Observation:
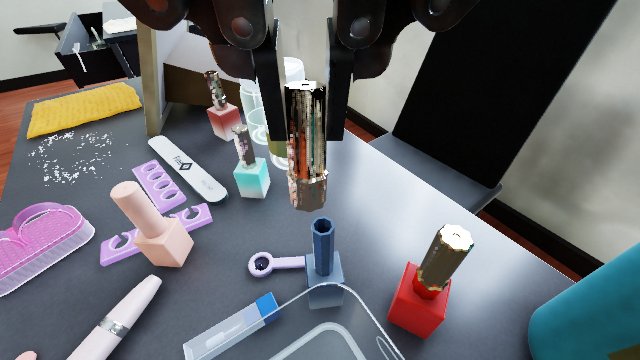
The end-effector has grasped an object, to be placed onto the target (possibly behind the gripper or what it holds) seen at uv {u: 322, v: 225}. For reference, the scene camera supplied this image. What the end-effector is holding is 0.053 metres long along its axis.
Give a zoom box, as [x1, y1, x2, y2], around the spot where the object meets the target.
[190, 120, 410, 340]
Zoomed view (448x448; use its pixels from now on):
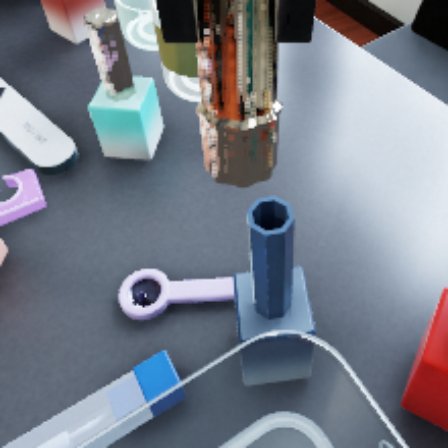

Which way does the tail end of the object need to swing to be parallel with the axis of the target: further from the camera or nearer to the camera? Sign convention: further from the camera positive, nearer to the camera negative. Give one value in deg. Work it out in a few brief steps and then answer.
If it were straight, the object would be seen about 42° from end-on
It's seen about 53° from end-on
Its tail end leans 53 - 42 = 11° further from the camera, so its bottom points nearer to the camera
Answer: -11

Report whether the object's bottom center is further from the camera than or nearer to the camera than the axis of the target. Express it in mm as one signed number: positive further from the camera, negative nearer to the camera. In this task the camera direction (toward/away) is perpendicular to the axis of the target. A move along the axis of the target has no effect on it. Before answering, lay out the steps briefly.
Bottom at (241, 164), target at (270, 215)
Gap along the axis ≈ 26.6 mm
Pushed straight on, it lands at (246, 230)
Its miss has a component of 13.9 px nearer to the camera
Scale that way ≈ 3.03 px/mm
Offset = 13.9 / 3.03 = 4.6 mm
Answer: -4.6

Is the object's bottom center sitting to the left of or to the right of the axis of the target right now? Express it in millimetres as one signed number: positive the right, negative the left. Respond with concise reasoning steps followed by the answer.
Bottom at (241, 164), target at (270, 215)
Gap along the axis ≈ 26.6 mm
Pushed straight on, it lands at (246, 230)
Its miss has a component of 24.7 px to the left
Scale that way ≈ 3.65 px/mm
Offset = 24.7 / 3.65 = 6.8 mm
Answer: -6.8

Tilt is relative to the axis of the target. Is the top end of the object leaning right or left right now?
Right

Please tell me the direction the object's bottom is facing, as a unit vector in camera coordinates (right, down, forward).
[0.00, 0.84, 0.54]

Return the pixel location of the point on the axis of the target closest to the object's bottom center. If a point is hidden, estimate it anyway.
(269, 149)
